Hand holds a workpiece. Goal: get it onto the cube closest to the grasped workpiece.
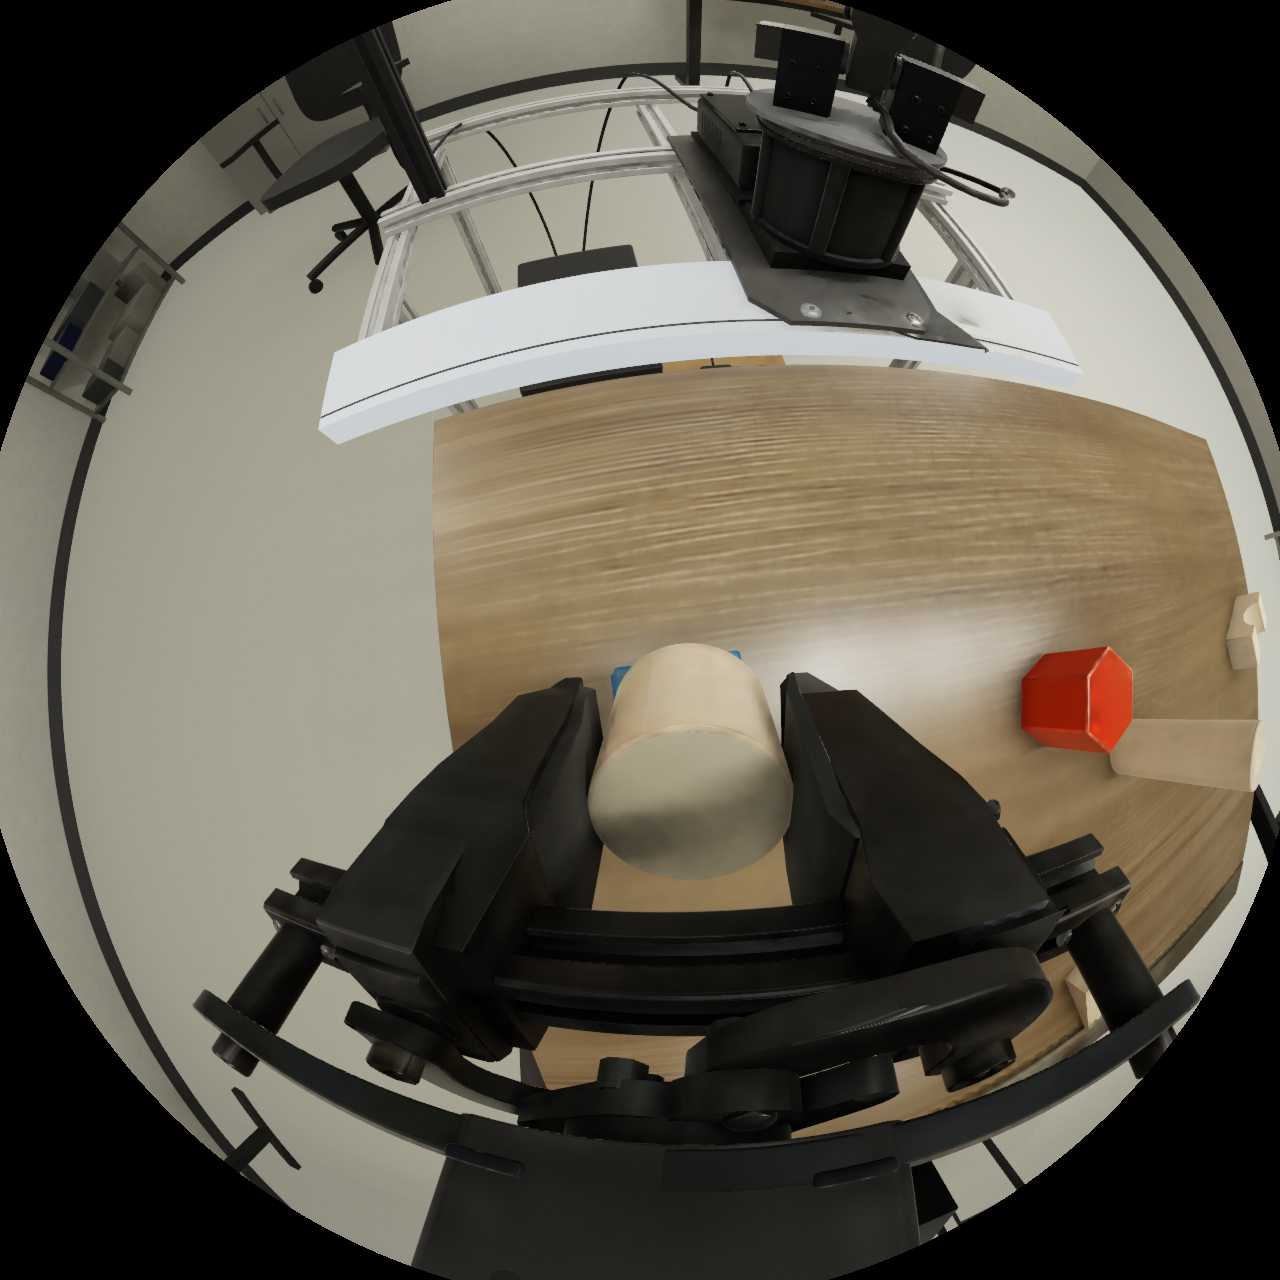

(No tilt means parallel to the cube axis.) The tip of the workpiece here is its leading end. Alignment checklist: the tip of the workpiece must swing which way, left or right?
left
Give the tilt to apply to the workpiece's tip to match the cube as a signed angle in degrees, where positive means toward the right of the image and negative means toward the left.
-3°
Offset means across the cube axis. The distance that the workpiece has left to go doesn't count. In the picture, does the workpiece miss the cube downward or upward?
It misses upward in the picture.
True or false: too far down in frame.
False
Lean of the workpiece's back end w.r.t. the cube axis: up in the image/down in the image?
Down
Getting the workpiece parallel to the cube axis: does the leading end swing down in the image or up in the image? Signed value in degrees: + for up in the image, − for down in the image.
-26
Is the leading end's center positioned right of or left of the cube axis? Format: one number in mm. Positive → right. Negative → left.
0.4
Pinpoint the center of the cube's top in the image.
(685, 721)
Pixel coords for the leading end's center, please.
(690, 713)
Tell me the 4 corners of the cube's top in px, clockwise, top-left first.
(611, 666), (740, 649), (756, 773), (627, 791)
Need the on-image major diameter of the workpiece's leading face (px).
151
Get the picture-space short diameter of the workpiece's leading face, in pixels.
131
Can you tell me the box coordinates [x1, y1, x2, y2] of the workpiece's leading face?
[615, 642, 766, 774]
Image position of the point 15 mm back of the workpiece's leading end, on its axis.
(690, 758)
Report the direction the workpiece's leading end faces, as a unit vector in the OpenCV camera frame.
[0.10, -0.35, 0.93]
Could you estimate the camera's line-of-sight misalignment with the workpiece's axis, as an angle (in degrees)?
30
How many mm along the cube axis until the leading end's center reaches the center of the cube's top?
Unclear from nearly end-on: probably 9 to 20 mm. A side view would settle it.
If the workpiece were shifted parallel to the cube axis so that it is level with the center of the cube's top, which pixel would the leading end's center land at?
(686, 709)
